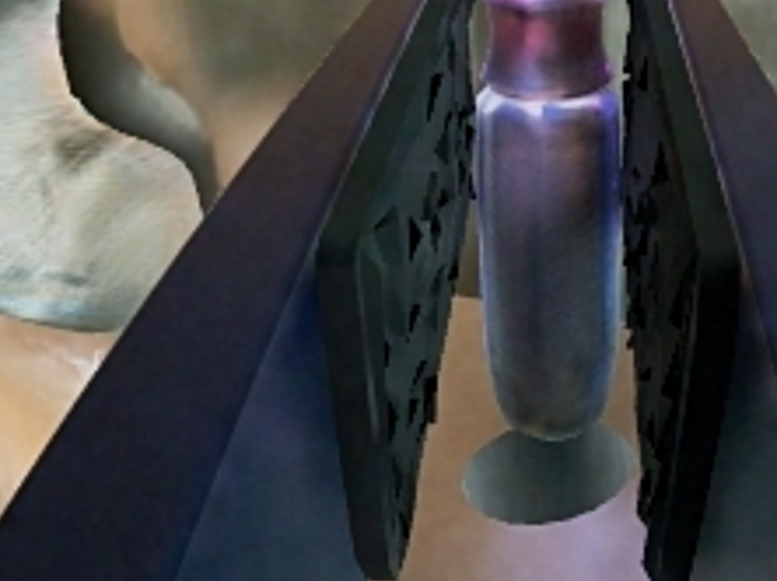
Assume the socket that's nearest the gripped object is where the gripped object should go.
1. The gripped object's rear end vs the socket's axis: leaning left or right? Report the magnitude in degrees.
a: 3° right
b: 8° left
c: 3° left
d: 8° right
d

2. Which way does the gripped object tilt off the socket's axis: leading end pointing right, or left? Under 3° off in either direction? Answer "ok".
Left

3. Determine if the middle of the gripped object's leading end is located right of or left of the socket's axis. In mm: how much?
Right, 1.8 mm

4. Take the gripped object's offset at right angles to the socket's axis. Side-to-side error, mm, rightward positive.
1.8 mm

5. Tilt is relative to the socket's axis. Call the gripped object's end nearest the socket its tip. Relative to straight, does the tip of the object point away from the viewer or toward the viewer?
away

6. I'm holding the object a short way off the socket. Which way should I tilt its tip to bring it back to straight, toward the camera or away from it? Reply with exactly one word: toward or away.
toward

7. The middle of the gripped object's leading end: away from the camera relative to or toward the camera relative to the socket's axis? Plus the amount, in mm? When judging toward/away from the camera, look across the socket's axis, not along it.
Away, 2.4 mm

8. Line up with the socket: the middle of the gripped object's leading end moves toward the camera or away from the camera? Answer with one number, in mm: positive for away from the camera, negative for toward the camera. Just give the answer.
-2.4

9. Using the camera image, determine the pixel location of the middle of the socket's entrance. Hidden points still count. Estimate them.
[547, 468]

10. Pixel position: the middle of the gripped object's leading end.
[552, 413]

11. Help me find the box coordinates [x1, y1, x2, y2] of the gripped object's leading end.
[498, 383, 606, 446]

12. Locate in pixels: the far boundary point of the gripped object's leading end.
[546, 383]

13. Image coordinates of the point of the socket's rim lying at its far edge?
[538, 421]

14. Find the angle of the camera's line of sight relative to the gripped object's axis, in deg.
54°

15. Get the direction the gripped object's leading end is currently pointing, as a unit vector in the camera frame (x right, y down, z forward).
[0.02, 0.94, 0.35]

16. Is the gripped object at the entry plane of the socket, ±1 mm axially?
No

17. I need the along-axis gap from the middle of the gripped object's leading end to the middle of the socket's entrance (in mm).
5.9 mm

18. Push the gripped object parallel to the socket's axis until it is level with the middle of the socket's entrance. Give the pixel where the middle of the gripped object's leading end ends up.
[560, 453]

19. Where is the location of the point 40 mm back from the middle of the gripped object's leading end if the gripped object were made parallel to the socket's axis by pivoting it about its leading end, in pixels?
[486, 74]
